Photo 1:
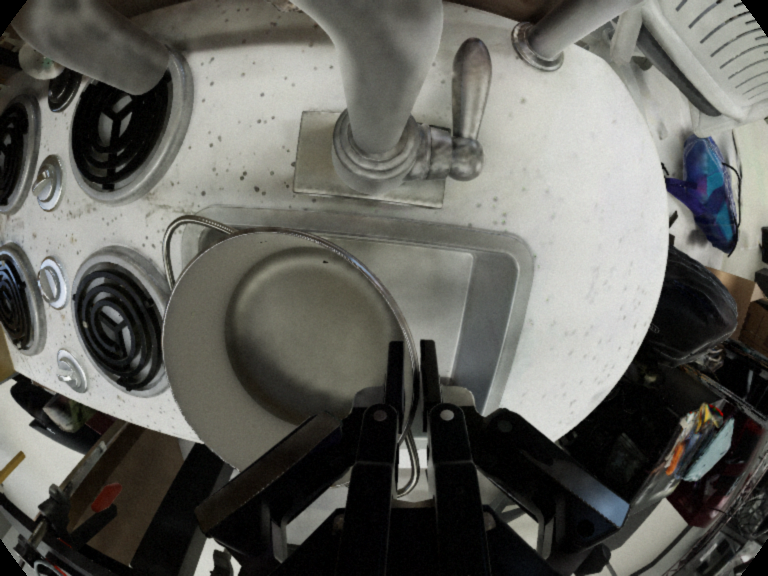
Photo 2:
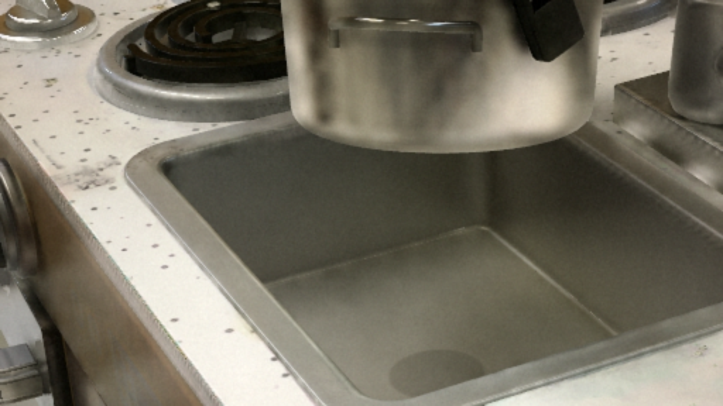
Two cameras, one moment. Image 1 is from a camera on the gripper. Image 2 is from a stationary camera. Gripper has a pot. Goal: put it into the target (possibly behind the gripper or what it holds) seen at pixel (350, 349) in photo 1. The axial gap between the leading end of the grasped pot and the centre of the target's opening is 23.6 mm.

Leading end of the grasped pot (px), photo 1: (310, 341)
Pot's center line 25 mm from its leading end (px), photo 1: (296, 353)
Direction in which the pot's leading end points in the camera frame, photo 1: [0.08, -0.10, 0.99]
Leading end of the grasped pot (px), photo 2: (441, 127)
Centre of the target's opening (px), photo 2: (441, 214)
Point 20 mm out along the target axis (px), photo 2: (438, 167)
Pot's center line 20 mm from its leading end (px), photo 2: (441, 77)
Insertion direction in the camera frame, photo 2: [0.07, 0.90, 0.44]
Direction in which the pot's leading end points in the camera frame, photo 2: [0.01, 0.97, 0.24]
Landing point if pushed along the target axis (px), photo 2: (445, 181)
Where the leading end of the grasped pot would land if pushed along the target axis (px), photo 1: (315, 327)
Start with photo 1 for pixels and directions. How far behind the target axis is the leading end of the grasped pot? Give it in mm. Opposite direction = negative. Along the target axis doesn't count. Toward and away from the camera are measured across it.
-11.2
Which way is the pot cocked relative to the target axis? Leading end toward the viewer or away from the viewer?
Away
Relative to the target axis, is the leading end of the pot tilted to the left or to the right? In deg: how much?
11 degrees right
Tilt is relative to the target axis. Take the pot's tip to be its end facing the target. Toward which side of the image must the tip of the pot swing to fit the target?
Left
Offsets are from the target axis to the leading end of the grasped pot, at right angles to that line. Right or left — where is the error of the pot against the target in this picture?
Left
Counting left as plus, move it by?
-27.0 mm
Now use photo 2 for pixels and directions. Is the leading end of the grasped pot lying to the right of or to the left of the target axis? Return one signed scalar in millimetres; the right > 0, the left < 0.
2.4
